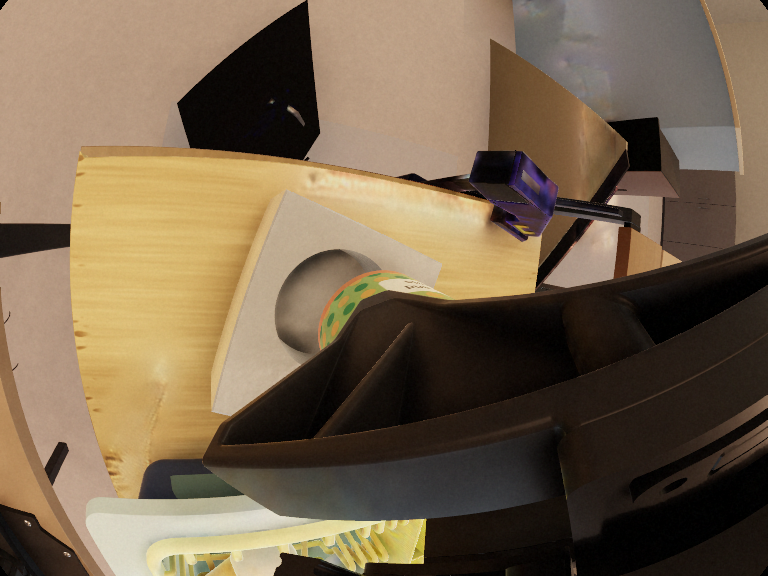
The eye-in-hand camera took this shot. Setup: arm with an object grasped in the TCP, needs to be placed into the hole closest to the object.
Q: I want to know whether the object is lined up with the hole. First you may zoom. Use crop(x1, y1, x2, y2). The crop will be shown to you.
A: crop(260, 190, 510, 440)
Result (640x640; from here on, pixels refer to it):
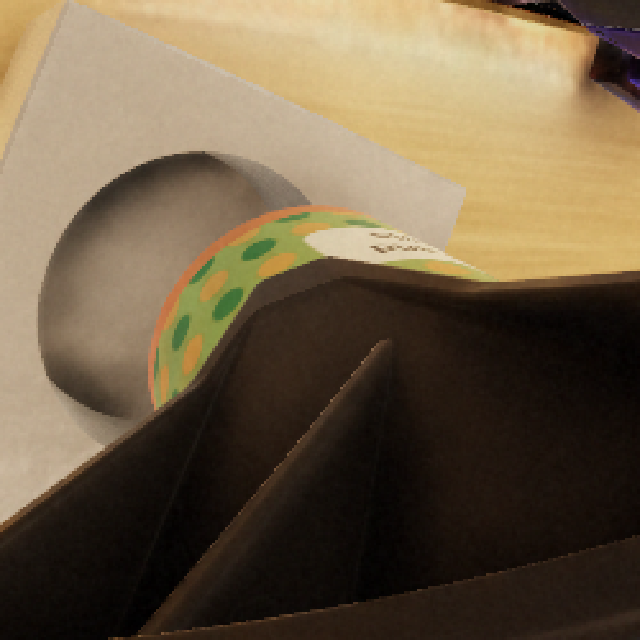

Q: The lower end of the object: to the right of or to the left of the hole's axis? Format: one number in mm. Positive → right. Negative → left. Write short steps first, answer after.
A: Leading end at (304, 359), hole at (199, 316)
Gap along the axis ≈ 12.0 mm
Pushed straight in, it lands at (277, 342)
Its miss has a component of 77.6 px right
Scale that way ≈ 4.68 px/mm
Offset = 77.6 / 4.68 = 16.6 mm
Answer: 16.6

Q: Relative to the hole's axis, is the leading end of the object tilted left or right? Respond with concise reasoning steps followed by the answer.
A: Leading end at (304, 359)
10 mm back along its center line: (323, 380)
If it were straight, that would be at (329, 374)
The difference has a component of 6.3 px left
At about 4.93 px/mm, that's 6.3 / 4.93 = 1.3 mm
Its back end leans asin(1.3 / 10) = 7° that way, so its leading end points right
Answer: Right

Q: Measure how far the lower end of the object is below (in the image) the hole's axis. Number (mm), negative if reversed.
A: 7.7

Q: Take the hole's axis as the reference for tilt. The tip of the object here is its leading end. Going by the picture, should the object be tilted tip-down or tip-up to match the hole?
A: tip-down

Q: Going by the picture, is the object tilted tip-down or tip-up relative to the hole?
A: tip-up

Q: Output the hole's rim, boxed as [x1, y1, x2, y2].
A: [38, 152, 342, 467]

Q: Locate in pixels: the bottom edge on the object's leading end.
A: (300, 492)

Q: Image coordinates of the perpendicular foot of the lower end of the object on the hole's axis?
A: (222, 331)

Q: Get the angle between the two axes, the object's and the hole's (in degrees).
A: 9
